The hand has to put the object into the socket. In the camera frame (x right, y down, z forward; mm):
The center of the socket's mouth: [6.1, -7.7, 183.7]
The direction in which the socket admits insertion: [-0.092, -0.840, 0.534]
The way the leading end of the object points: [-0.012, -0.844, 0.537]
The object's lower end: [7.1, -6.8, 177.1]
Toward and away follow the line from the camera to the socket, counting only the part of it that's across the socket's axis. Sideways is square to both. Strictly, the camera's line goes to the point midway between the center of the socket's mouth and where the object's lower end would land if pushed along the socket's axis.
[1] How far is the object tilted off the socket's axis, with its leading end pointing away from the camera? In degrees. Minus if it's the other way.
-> 1
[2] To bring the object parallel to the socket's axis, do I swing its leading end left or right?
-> Left
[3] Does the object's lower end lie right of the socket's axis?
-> Yes
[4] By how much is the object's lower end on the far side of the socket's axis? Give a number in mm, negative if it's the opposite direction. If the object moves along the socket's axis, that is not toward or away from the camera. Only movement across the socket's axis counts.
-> -4.9
